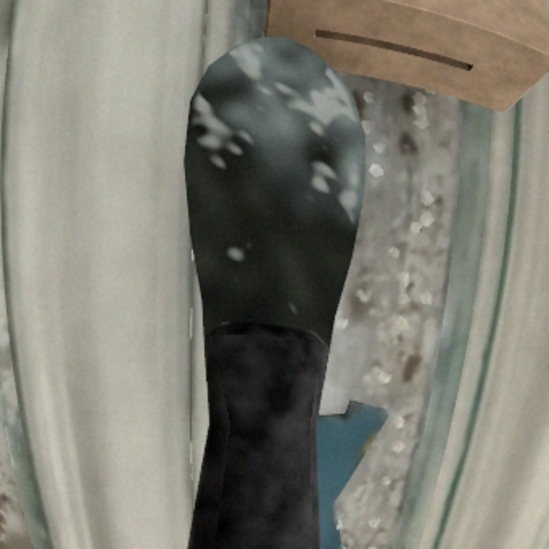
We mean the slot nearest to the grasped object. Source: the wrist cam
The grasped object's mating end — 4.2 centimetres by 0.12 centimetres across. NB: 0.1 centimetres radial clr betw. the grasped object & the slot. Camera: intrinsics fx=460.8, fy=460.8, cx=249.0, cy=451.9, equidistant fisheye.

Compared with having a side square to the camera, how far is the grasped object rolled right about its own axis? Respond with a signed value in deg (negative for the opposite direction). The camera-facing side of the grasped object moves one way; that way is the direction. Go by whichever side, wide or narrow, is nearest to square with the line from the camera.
+15
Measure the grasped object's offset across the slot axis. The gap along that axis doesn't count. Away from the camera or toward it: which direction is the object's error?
Toward the camera.
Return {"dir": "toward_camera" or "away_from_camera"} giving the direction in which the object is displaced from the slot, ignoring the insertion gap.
{"dir": "toward_camera"}
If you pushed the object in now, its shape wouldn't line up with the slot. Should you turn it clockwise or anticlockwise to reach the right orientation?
Turn it anticlockwise.
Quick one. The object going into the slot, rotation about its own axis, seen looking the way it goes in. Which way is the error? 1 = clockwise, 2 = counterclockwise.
1
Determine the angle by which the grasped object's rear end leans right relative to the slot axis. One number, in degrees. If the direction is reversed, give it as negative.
0
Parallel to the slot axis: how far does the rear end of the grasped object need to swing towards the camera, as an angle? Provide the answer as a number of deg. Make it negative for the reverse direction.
-3
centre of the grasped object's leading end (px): (285, 38)
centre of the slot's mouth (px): (397, 47)
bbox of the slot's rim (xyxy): [314, 29, 474, 71]
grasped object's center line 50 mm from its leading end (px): (276, 194)
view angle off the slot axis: 47°
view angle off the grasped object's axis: 43°
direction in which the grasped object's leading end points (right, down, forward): [0.07, -0.99, -0.09]
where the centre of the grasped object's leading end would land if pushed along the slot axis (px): (285, 29)
